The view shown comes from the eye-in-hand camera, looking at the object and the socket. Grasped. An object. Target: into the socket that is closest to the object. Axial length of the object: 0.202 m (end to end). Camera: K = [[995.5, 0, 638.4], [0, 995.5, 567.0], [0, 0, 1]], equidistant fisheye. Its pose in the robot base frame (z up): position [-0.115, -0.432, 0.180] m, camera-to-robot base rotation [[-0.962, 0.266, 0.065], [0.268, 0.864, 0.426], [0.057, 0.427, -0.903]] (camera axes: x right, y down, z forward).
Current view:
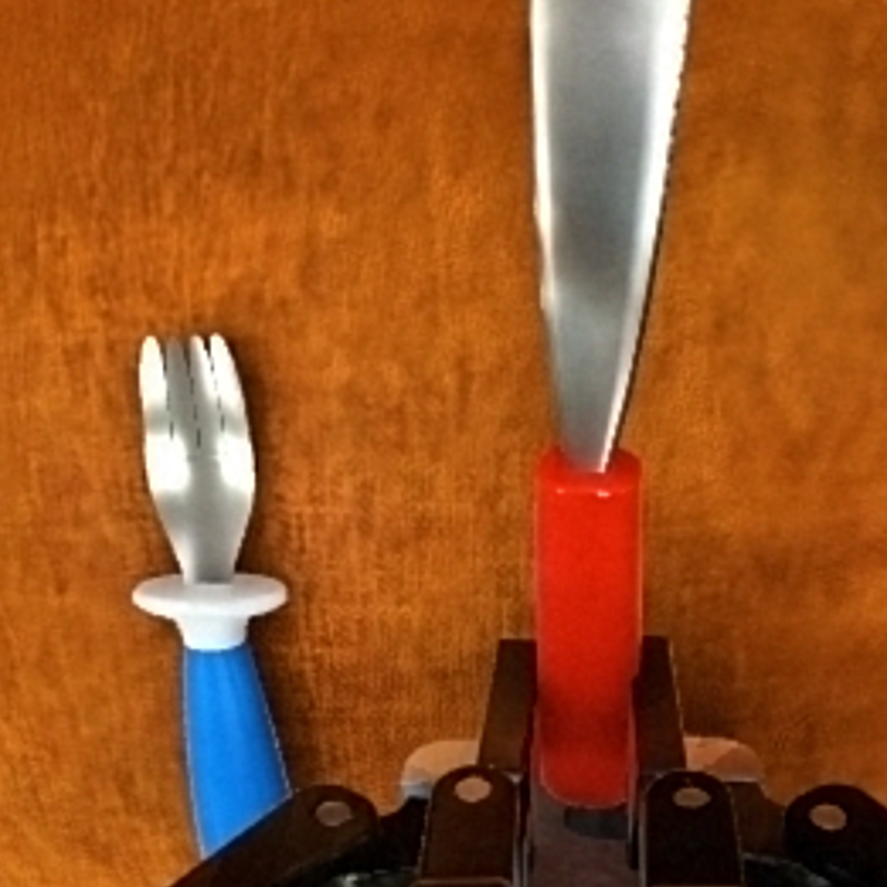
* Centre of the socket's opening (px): (612, 819)
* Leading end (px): (589, 796)
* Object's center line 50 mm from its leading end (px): (589, 619)
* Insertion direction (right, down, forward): [-0.02, 0.90, 0.43]
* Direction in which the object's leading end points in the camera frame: [-0.04, 0.72, 0.69]
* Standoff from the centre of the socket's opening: 2 mm
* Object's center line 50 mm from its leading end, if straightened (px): (586, 560)
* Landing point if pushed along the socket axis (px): (589, 805)
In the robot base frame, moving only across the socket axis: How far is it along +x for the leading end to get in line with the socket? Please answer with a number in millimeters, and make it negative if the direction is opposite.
-4
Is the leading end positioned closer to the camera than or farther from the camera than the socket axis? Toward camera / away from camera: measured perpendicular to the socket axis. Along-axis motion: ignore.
Farther
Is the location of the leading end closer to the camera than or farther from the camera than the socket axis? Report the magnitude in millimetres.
Farther, 4 mm
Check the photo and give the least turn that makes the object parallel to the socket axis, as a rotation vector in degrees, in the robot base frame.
[18, -5, 0]
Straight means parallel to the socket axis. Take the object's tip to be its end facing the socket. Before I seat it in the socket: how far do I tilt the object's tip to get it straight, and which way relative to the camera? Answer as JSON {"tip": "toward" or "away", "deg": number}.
{"tip": "toward", "deg": 19}
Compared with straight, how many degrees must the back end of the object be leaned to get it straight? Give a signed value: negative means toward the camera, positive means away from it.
+19°
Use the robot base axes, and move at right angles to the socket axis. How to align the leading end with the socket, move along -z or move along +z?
+z
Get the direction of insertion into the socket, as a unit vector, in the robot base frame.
[0.28, 0.96, 0.00]
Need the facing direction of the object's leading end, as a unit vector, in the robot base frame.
[0.28, 0.91, -0.32]
